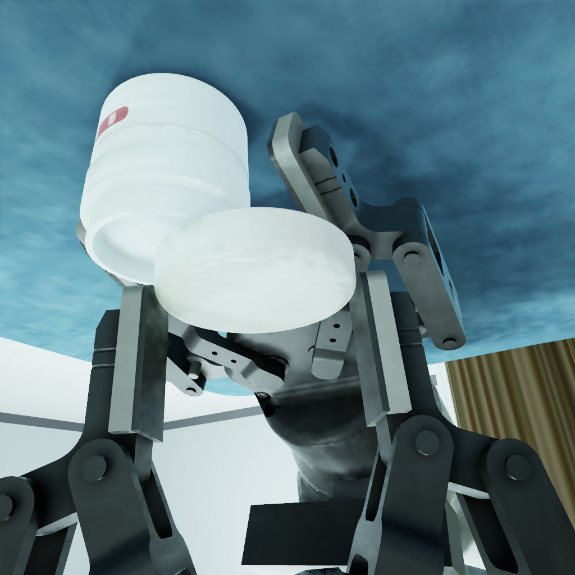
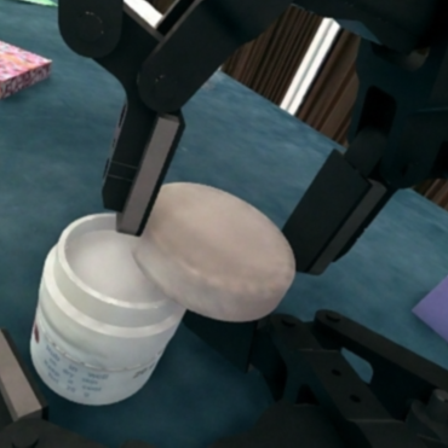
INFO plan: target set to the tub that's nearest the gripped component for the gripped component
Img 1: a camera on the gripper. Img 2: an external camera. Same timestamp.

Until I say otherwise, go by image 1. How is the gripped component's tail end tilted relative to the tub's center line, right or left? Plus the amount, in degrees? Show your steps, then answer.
Leading end at (256, 263)
10 mm back along its center line: (257, 294)
If it were straight, that would be at (256, 294)
The difference has a component of 0.6 px right
At about 3.61 px/mm, that's 0.6 / 3.61 = 0.2 mm
Its tail end leans asin(0.2 / 10) = 1° that way, so its leading end points left
Answer: Right, 1°

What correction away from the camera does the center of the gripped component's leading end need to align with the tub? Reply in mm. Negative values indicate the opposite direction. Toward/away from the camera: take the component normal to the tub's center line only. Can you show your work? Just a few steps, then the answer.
Image 1: leading end at (256, 263), tub at (166, 254)
Image 2: leading end at (207, 254), tub at (128, 254)
Let g be the gap along the axis, d the offset away from image 1's camera, and s the offset to the right in image 1
s ≈ 25.6 mm
In image 1 it looks 0.0 mm out along the axis: 0.87 g + 0.5 d - 0.05 s = 0.0
In image 2 it looks 8.5 mm out along the axis: 0.77 g - 0.64 d + 0.04 s = 8.5
Solving: g = 4.8 mm, d = -5.9 mm
Answer: 5.9

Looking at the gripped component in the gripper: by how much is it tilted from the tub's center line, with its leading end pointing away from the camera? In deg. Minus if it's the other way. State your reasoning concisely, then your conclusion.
Leading end at (256, 263)
10 mm back along its center line: (257, 294)
If it were straight, that would be at (256, 294)
The difference has a component of 0.2 px away from the camera
At about 1.59 px/mm, that's 0.2 / 1.59 = 0.1 mm
Its tail end leans asin(0.1 / 10) = 1° that way, so its leading end points towards the camera
Answer: -1

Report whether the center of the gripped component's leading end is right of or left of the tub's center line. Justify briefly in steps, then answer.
Leading end at (256, 263), tub at (166, 254)
Gap along the axis ≈ 4.8 mm
Pushed straight on, it lands at (255, 248)
Its miss has a component of 89.1 px right
Scale that way ≈ 3.49 px/mm
Offset = 89.1 / 3.49 = 25.5 mm
Answer: Right
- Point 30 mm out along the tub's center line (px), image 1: (158, 353)
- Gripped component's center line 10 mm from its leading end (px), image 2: (218, 232)
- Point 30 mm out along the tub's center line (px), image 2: (155, 177)
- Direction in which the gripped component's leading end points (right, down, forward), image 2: [-0.34, 0.79, 0.51]
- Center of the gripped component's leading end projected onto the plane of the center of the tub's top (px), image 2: (202, 265)

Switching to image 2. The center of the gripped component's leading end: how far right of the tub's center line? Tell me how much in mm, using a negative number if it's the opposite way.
24.0

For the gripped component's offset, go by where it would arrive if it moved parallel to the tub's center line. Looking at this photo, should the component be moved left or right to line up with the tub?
It should be moved left.

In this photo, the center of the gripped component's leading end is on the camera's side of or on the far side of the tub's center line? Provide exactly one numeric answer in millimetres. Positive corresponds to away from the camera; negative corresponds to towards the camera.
10.5

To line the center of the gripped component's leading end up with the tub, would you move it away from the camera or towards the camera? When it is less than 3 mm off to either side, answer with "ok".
Towards
